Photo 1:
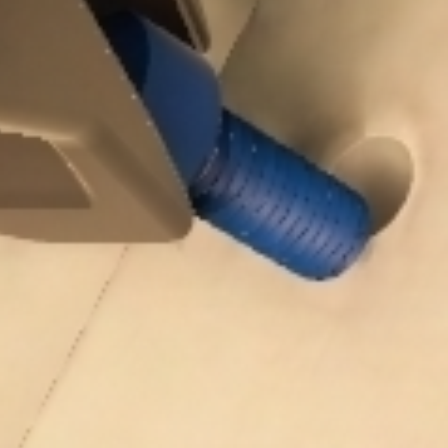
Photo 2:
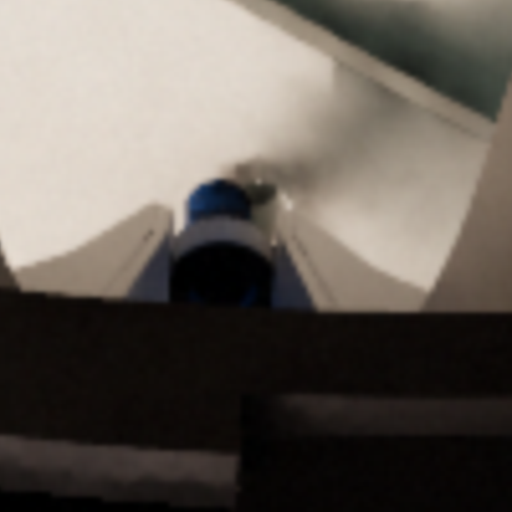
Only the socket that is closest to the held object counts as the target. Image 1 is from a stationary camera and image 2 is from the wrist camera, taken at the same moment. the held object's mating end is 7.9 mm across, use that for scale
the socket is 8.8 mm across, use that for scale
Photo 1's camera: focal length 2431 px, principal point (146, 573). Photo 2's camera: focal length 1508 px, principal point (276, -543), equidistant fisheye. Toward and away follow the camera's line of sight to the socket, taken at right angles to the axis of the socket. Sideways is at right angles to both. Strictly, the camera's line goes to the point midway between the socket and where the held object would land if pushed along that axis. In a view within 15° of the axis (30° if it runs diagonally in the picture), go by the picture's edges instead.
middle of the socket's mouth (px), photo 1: (364, 188)
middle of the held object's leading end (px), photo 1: (330, 235)
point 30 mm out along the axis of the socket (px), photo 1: (117, 6)
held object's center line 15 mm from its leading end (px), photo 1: (204, 159)
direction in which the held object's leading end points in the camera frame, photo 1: [0.67, 0.28, 0.68]
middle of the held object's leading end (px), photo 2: (218, 207)
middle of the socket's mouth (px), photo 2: (254, 215)
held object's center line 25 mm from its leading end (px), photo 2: (221, 284)
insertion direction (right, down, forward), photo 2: [-0.07, 0.11, 0.99]
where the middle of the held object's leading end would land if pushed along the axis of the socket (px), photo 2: (217, 202)
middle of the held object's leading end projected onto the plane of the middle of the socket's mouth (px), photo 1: (342, 244)
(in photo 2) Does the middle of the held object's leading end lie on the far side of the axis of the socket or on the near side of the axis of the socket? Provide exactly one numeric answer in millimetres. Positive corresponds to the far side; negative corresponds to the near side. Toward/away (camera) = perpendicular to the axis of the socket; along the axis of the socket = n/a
-2
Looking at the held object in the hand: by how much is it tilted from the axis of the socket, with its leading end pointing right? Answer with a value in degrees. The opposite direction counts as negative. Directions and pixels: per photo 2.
1
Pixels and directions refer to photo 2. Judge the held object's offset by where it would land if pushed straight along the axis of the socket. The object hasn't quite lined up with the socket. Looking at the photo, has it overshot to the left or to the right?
It has overshot to the left.
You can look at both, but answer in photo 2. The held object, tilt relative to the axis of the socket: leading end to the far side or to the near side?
far side
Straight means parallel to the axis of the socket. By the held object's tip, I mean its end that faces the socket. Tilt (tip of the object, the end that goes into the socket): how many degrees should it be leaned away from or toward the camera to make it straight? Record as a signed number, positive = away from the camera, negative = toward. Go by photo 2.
-2°
